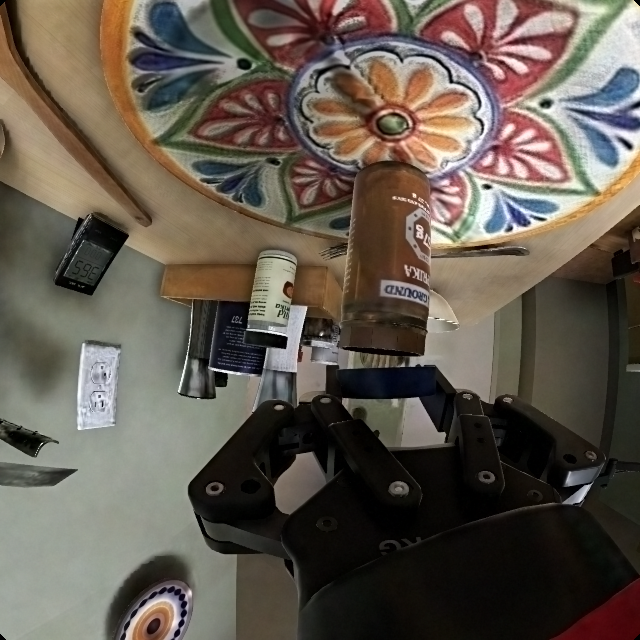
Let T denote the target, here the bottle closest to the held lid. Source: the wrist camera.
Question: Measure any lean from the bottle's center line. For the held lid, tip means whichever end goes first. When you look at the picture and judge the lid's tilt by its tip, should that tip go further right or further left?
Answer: The tip should go further right.

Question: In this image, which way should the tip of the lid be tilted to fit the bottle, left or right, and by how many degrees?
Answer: Right, 7 degrees

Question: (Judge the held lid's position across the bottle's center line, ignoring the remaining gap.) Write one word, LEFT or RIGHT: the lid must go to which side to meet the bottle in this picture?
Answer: LEFT

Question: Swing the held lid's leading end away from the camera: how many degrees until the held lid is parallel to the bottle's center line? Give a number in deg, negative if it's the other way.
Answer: -1

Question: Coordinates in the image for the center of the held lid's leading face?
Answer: [386, 368]

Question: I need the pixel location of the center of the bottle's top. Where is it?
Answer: [381, 352]

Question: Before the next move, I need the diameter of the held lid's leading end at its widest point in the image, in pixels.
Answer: 100 px

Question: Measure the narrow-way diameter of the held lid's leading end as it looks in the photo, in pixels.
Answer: 3 px

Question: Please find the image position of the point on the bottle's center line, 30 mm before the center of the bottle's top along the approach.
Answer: [374, 410]

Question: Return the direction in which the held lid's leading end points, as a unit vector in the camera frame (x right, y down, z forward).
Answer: [0.00, -0.98, 0.18]

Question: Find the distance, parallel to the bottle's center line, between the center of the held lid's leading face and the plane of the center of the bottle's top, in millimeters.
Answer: 8.0 mm

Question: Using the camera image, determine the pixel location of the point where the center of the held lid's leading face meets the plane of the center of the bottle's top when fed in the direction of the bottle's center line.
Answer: [387, 352]

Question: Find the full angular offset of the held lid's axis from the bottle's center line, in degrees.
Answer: 7°
